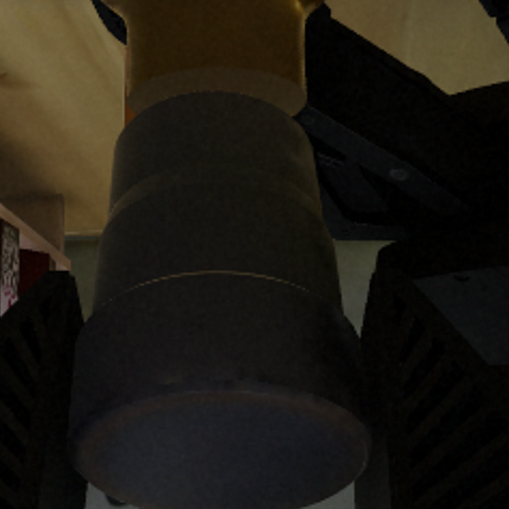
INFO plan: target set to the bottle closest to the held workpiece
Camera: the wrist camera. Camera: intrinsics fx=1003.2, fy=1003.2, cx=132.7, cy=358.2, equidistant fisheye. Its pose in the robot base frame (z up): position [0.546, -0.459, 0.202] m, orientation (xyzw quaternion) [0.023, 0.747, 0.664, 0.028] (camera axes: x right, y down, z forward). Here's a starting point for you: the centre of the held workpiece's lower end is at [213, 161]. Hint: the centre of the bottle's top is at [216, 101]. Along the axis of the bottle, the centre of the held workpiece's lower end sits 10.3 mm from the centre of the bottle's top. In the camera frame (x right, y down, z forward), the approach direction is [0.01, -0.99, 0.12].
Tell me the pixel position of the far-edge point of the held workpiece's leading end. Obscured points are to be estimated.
[214, 225]
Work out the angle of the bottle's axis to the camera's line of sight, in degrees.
69 degrees
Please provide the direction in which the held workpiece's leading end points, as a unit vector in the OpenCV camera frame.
[0.04, -0.85, 0.53]
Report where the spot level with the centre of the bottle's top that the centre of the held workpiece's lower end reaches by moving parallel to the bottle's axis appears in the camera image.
[212, 89]
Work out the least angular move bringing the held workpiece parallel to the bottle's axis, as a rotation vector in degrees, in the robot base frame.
[-25, 0, 0]
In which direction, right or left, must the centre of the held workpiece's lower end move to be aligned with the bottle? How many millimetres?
right, 0.5 mm
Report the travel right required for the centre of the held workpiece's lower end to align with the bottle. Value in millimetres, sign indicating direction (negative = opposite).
0.5
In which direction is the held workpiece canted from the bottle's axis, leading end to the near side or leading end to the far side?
far side
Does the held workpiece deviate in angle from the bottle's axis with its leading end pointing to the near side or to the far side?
far side
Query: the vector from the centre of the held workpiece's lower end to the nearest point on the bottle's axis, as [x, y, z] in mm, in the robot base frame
[-0.5, 4.5, 0.0]
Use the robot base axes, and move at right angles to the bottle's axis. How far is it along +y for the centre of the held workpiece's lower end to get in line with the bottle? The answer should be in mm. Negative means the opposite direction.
4.5
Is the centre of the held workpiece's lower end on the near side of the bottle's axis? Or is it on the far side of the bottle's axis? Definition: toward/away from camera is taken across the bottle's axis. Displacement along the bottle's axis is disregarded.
near side
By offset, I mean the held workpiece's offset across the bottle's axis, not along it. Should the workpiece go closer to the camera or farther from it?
Farther
